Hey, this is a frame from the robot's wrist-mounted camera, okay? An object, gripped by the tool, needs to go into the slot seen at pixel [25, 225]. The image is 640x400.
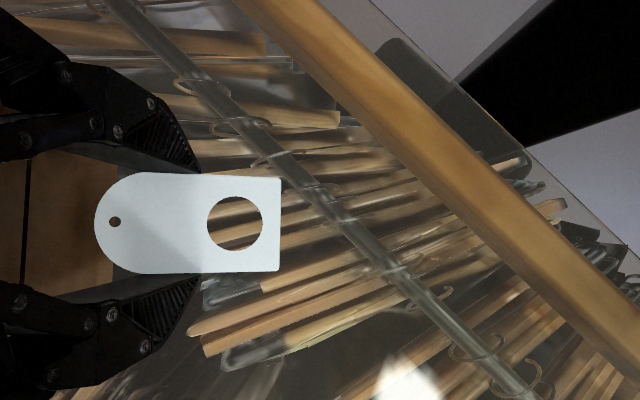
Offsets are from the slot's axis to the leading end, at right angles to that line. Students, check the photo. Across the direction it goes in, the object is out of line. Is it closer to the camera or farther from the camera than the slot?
Farther

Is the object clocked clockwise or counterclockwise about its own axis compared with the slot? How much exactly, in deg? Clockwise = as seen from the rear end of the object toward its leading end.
0.1 degrees counterclockwise

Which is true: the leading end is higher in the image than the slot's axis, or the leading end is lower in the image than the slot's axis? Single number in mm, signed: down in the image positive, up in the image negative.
-2.1

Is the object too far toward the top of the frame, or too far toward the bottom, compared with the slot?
Too far toward the top

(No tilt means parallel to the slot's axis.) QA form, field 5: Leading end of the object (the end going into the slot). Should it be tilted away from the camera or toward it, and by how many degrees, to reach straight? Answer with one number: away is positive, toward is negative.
13.2°

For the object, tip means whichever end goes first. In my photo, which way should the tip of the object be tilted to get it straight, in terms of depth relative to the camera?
Away from the camera
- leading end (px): [94, 221]
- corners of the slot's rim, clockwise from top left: [27, 158], [31, 160], [23, 292], [18, 294]
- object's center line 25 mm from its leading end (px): [152, 222]
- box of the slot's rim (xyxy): [18, 158, 31, 294]
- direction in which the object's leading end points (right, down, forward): [-0.96, -0.03, -0.29]
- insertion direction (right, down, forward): [-1.00, -0.01, -0.07]
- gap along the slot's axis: 8.7 mm
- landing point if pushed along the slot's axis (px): [75, 221]
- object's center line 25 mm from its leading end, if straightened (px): [149, 222]
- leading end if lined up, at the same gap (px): [49, 225]
